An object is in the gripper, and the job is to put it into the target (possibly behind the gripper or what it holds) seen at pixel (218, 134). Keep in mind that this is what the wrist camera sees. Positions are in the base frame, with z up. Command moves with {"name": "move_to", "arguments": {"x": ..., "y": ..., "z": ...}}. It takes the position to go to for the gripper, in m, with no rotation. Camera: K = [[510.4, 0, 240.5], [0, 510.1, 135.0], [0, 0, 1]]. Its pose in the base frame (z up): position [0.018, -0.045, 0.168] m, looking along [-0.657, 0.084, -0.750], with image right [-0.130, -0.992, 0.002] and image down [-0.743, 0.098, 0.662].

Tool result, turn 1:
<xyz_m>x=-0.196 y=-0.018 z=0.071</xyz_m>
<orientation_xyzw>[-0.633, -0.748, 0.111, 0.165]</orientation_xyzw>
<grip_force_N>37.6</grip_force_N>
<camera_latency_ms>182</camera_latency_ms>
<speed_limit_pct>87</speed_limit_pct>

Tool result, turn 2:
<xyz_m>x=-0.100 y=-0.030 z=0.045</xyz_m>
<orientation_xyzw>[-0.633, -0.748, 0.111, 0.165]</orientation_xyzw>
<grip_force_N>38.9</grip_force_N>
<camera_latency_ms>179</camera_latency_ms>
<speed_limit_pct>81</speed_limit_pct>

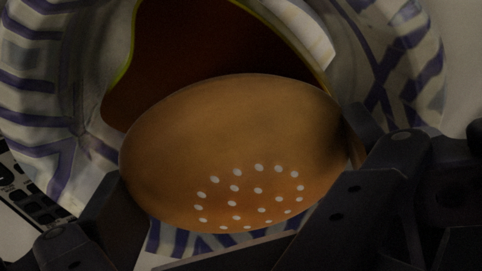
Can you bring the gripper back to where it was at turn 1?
{"name": "move_to", "arguments": {"x": -0.196, "y": -0.018, "z": 0.071}}
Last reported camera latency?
179 ms
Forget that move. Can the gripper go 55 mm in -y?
{"name": "move_to", "arguments": {"x": -0.100, "y": -0.085, "z": 0.045}}
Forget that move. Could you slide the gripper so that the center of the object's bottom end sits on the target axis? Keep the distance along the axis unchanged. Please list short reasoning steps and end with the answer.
Now at x=-0.100 y=-0.030 z=0.045
Move by x=-0.001 y=0.006 z=0.000
x: -0.100 - 0.001 = -0.101
y: -0.030 + 0.006 = -0.024
z: 0.045 + 0.000 = 0.045
Answer: {"name": "move_to", "arguments": {"x": -0.101, "y": -0.024, "z": 0.045}}
